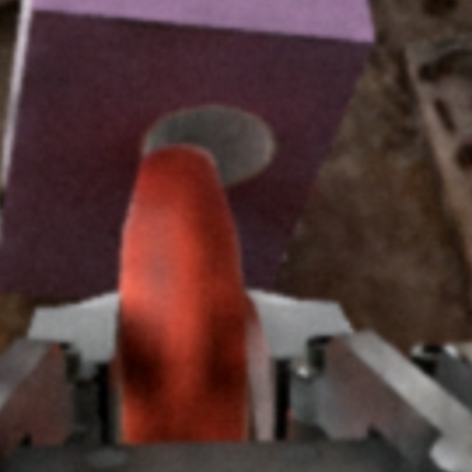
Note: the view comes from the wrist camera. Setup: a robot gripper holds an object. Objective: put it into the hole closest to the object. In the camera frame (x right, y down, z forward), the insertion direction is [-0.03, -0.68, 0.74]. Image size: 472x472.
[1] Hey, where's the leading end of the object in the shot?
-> (177, 162)
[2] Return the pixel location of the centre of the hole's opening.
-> (208, 148)
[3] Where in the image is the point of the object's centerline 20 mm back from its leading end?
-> (180, 261)
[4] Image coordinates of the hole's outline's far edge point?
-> (209, 186)
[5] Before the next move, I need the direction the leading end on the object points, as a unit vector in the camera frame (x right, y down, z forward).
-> [-0.03, -0.76, 0.65]
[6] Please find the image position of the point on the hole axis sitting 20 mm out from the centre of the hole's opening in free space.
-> (213, 239)
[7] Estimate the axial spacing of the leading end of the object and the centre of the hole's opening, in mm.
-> 2.8 mm
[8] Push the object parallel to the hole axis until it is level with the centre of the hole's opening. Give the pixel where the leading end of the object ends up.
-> (177, 150)
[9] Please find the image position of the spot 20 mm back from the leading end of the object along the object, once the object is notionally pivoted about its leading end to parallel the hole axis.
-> (180, 254)
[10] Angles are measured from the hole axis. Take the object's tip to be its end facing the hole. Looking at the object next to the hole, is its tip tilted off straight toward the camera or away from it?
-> Its tip is tilted off toward the camera.
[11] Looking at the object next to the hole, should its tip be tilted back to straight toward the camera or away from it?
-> Its tip should be tilted back away from the camera.
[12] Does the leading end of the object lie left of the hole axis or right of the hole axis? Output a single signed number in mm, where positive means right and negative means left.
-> -5.9
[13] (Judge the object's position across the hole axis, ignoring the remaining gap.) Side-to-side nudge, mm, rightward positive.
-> 5.9 mm
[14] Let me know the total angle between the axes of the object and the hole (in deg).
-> 6.6°
